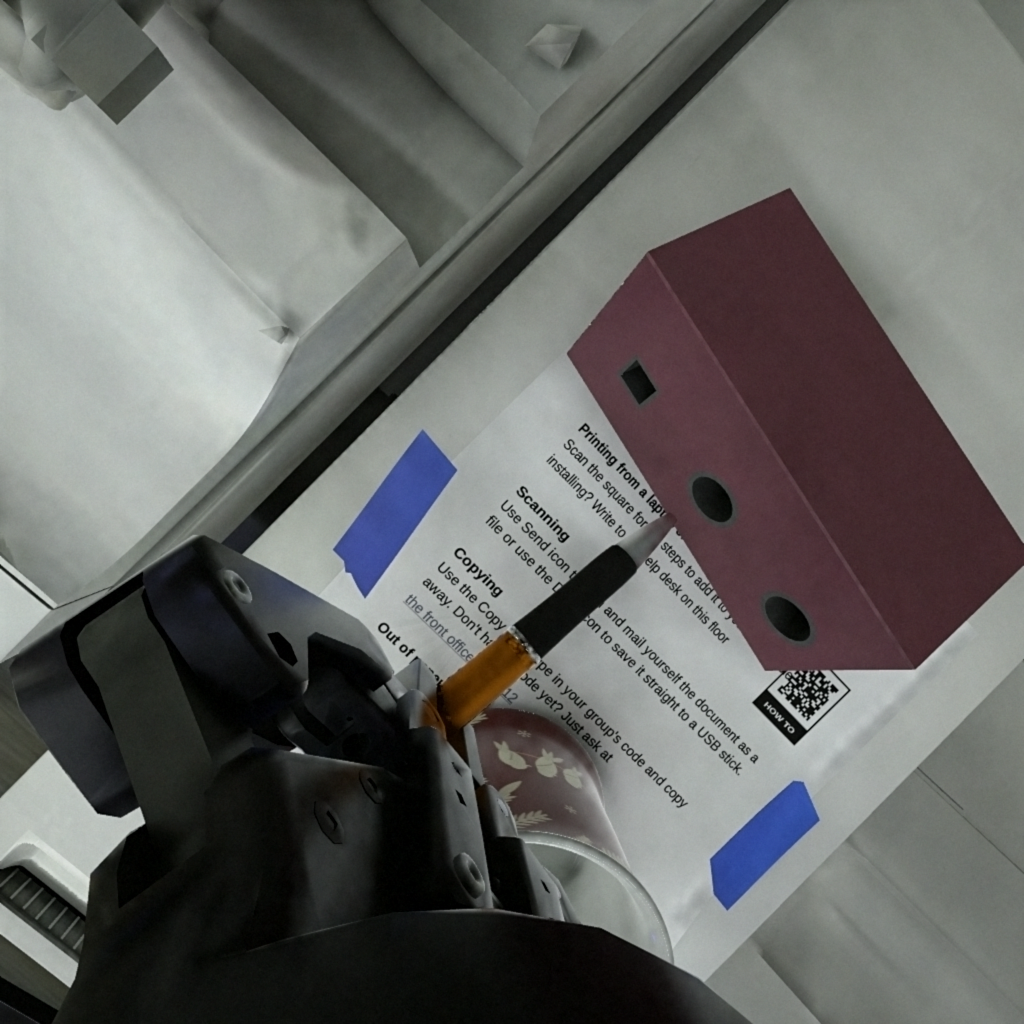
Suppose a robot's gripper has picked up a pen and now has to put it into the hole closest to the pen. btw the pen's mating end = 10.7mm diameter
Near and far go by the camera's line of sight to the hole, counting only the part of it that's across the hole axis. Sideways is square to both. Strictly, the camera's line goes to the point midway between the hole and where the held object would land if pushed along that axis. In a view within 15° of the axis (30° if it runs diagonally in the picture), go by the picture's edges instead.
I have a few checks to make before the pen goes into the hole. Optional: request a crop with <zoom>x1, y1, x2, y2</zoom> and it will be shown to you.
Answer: <zoom>580, 430, 790, 640</zoom>
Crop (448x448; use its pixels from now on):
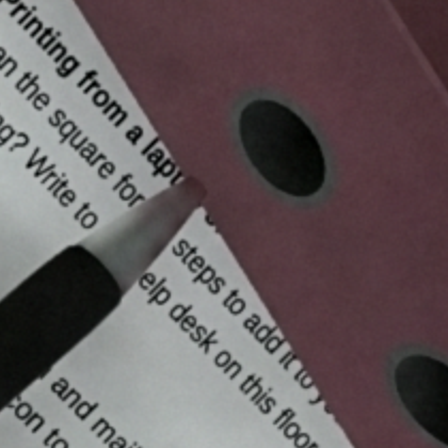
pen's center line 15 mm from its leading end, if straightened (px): [114, 240]
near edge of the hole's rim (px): [310, 129]
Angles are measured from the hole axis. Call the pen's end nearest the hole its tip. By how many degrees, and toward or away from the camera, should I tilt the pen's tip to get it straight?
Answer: 12 degrees, away from the camera.
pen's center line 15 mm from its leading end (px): [114, 256]
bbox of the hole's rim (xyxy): [239, 99, 325, 196]
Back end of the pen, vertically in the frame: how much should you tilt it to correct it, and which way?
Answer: 6°, up
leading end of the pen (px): [197, 185]
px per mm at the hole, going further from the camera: 4.5
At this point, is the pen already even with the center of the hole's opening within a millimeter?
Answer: no
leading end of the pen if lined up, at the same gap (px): [205, 199]
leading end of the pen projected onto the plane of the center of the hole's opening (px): [274, 135]
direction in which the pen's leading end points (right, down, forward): [0.77, -0.62, 0.18]
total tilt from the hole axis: 13°
